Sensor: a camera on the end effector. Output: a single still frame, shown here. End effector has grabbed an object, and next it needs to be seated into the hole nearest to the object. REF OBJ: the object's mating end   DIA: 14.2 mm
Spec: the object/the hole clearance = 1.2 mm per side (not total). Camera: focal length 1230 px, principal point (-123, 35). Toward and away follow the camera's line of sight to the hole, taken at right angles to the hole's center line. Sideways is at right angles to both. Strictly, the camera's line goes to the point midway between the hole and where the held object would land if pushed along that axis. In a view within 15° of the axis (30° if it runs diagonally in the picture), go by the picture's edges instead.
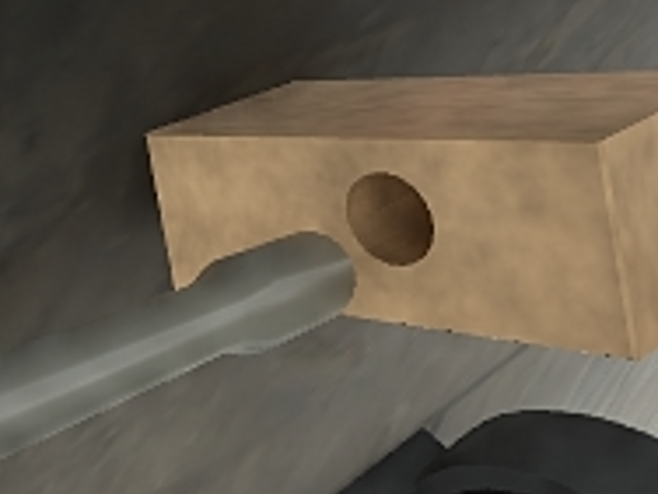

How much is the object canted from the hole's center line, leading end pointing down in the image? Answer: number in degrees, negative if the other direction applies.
2

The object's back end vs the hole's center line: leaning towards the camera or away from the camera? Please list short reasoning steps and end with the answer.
If it were straight, the object would be seen about 42° from end-on
It's seen about 24° from end-on
Its back end leans 42 - 24 = 18° towards the camera, so its leading end points away from the camera
Answer: Towards

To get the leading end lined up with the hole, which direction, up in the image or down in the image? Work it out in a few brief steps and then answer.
Leading end at (311, 275), hole at (388, 219)
Gap along the axis ≈ 23.2 mm
Pushed straight in, it lands at (394, 234)
Its miss has a component of 16.2 px down in the image
Scale that way ≈ 6.08 px/mm
Offset = 16.2 / 6.08 = 2.7 mm
Answer: Up

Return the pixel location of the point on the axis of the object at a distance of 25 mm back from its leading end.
(246, 301)

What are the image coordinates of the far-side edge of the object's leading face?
(274, 292)

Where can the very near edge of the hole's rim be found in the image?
(425, 201)

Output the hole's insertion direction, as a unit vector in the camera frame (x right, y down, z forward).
[0.81, -0.20, 0.55]

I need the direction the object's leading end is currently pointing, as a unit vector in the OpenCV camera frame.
[0.65, -0.01, 0.76]

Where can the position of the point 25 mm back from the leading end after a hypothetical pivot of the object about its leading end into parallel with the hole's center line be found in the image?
(209, 325)
